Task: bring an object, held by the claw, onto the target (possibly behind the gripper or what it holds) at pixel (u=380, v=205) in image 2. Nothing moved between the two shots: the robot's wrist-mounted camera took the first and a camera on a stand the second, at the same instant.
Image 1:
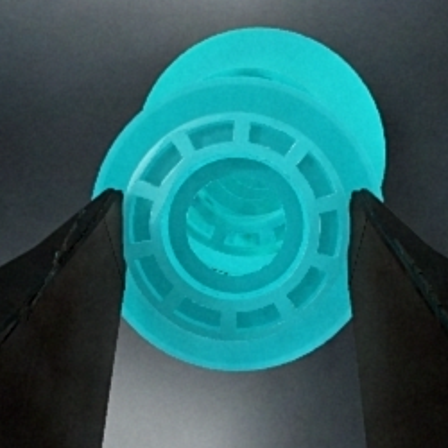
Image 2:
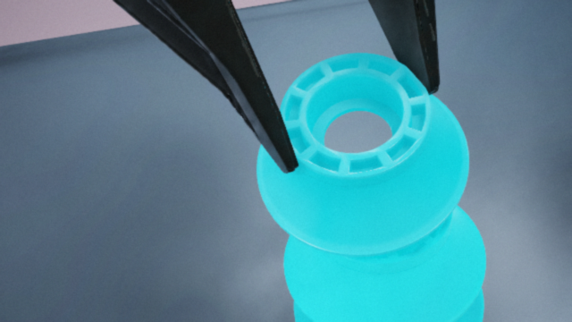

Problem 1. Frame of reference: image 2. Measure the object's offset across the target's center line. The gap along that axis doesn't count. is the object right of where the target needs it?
no
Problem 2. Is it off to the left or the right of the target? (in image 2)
left
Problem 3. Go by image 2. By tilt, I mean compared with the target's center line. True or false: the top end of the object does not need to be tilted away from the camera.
False
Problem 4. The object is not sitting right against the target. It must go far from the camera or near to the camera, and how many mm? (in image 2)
Near to the camera, by 11.3 mm.
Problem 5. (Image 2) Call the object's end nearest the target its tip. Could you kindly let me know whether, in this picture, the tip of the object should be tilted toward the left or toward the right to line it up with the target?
The tip should be tilted toward the left.
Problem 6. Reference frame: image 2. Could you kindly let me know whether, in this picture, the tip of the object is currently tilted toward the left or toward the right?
The tip is tilted toward the right.
